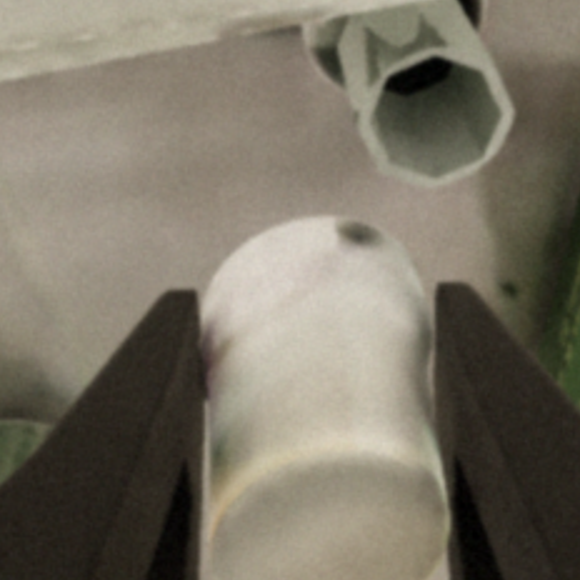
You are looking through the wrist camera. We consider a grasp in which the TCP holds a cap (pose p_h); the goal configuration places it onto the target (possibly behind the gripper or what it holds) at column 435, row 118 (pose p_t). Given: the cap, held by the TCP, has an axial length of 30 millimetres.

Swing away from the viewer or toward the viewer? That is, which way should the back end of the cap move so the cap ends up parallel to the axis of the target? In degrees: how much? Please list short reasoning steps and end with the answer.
Leading end at [311, 307]
20 mm back along its center line: [322, 455]
If it were straight, that would be at [324, 445]
The difference has a component of 9.7 px away from the viewer
At about 10.45 px/mm, that's 9.7 / 10.45 = 0.9 mm
Its back end leans asin(0.9 / 20) = 3° that way, so its leading end points toward the viewer
So: toward, 3 deg
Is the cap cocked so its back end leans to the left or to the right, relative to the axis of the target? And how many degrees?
left, 1 deg
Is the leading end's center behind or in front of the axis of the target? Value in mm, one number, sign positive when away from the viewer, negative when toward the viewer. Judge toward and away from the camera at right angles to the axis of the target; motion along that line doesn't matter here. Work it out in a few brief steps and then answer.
Leading end at [311, 307], target at [435, 118]
Gap along the axis ≈ 18.5 mm
Pushed straight on, it lands at [302, 214]
Its miss has a component of 65.3 px away from the viewer
Scale that way ≈ 8.23 px/mm
Offset = 65.3 / 8.23 = 7.9 mm
So: +7.9
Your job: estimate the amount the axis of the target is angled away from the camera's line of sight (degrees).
26 deg
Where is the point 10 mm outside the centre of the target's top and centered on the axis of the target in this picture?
[450, 159]
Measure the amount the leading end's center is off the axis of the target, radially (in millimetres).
18.5 mm
